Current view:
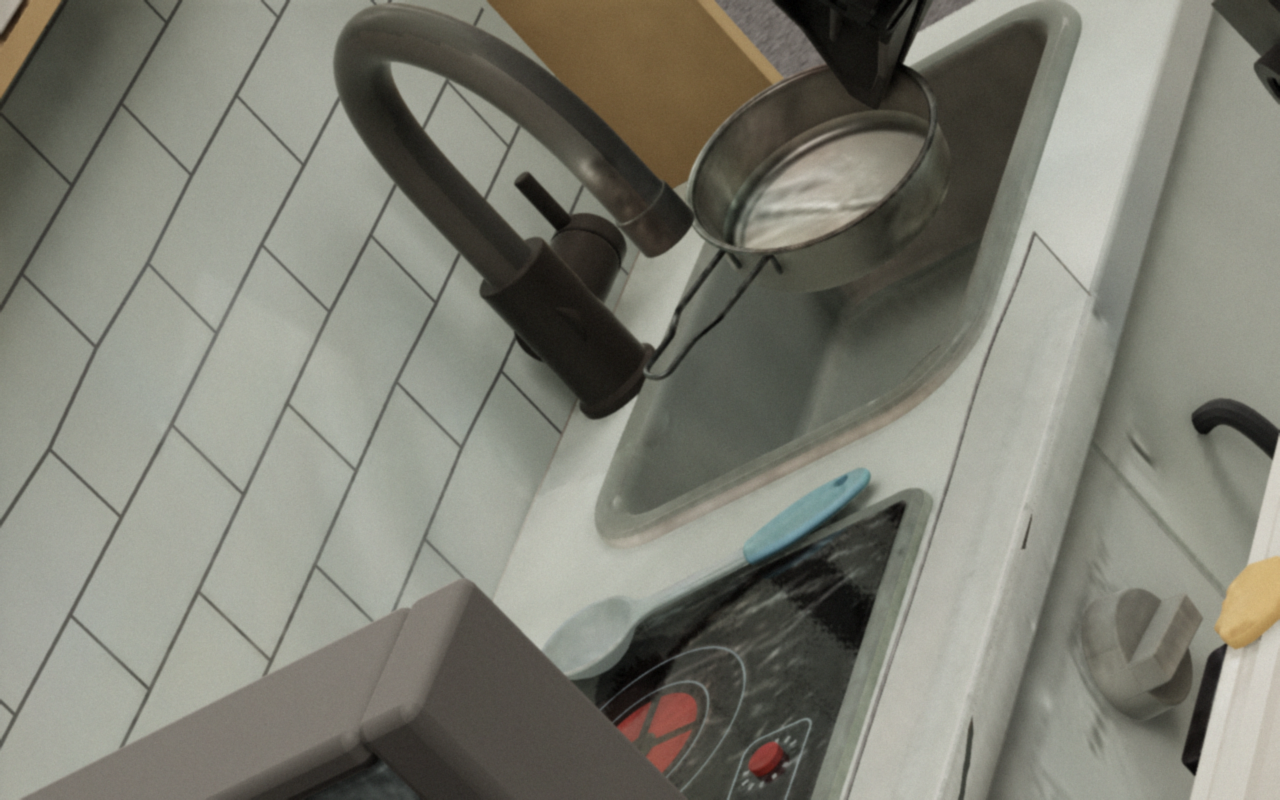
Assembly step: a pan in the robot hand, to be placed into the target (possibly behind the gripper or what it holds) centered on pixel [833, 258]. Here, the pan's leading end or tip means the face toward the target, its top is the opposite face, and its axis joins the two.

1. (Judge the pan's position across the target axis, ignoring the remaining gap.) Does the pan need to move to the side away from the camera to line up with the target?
Yes
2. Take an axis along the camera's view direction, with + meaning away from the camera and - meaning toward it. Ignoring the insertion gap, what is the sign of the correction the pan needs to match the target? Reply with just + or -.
+
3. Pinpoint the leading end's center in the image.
(841, 209)
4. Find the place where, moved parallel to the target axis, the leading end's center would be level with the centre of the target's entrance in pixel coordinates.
(873, 245)
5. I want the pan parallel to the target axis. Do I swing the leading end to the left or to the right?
right
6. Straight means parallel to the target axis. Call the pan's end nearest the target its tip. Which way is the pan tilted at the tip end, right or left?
Left
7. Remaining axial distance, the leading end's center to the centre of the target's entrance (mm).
19 mm
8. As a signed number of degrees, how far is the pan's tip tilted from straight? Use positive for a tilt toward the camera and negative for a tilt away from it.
-16°
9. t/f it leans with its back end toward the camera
true
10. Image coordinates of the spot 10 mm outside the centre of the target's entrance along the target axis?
(816, 239)
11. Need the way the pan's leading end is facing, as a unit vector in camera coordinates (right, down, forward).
[0.43, 0.67, 0.61]
